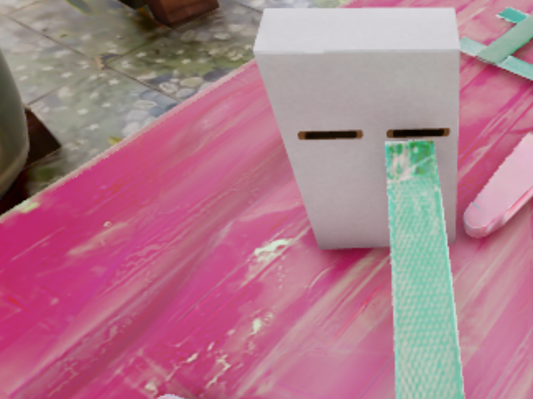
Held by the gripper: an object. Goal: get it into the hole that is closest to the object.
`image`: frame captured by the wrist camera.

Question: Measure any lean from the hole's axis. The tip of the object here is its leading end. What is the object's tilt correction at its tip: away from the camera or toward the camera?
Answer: The tip needs 3° away from the camera.

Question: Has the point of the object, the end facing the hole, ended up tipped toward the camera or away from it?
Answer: Toward the camera

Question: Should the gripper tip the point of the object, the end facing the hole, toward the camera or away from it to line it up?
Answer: Away from it

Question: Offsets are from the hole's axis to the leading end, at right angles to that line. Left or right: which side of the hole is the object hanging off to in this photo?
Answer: left

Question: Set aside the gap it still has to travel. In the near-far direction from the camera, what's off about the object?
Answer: It's too near the camera.

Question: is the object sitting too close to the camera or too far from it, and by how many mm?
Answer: too close to the camera, 5.9 mm
